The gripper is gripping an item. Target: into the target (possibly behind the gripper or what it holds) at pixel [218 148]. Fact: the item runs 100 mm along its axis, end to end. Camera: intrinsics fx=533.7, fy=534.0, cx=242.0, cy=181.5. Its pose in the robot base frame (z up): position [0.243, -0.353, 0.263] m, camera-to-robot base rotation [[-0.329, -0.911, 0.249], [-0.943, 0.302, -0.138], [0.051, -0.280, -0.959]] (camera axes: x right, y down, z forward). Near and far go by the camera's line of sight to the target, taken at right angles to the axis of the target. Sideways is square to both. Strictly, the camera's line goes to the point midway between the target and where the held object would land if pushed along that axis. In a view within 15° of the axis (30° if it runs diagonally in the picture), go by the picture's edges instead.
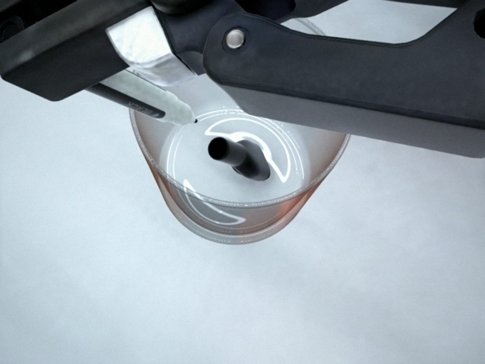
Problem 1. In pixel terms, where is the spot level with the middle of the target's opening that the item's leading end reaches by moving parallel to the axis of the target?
(217, 130)

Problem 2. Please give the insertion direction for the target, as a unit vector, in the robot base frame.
[0.00, -0.48, -0.88]

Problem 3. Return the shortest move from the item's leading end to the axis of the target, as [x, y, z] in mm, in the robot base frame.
[-7.6, 2.2, -1.2]

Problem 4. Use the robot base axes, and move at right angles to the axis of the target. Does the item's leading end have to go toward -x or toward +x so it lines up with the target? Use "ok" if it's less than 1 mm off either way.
-x

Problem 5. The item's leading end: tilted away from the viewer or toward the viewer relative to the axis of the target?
Away

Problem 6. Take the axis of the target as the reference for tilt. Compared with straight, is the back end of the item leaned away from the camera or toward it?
Toward the camera

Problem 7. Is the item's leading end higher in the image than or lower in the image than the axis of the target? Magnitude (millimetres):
7 mm higher

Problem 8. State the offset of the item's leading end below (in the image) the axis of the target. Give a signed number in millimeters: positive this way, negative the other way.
-7

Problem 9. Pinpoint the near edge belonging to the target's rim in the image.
(226, 151)

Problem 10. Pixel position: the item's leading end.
(197, 121)

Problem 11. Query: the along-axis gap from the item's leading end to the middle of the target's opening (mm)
17

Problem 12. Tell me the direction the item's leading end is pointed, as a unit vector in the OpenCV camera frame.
[0.35, 0.09, 0.93]

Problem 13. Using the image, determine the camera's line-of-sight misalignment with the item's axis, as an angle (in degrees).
28

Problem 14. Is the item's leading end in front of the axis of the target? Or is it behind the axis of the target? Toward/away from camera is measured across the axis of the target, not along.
Behind

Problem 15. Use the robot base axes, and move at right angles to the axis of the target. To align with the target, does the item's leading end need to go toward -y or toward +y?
+y
